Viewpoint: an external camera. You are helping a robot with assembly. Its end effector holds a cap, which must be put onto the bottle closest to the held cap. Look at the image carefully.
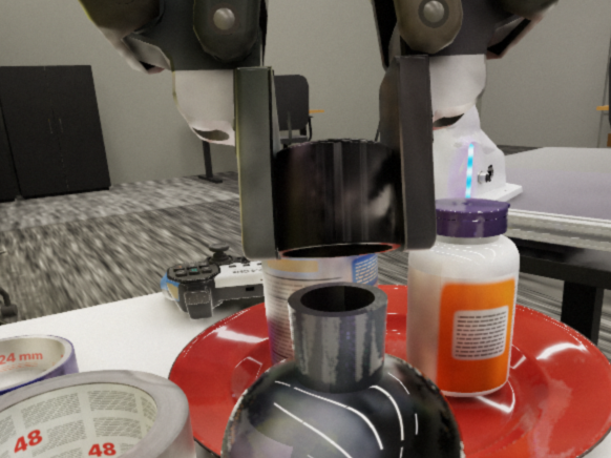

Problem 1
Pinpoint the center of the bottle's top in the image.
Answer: (337, 297)
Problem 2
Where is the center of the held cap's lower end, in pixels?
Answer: (337, 251)
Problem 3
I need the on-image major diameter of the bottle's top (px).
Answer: 100
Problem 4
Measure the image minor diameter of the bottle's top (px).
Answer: 35
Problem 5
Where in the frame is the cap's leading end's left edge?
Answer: (273, 255)
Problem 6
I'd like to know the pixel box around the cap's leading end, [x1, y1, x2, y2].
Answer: [273, 243, 402, 258]
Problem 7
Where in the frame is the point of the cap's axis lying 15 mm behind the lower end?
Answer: (332, 180)
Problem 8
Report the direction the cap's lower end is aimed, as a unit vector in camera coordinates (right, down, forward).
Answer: [0.06, 1.00, -0.03]
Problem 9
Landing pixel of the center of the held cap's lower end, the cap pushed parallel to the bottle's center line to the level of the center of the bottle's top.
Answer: (339, 303)
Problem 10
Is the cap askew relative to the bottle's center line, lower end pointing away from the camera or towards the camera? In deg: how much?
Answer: 21° towards
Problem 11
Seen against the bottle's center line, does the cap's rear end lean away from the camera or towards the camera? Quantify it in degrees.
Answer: 21° away
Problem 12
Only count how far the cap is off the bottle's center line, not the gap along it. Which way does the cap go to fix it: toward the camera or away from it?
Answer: Away from the camera, 3 mm.
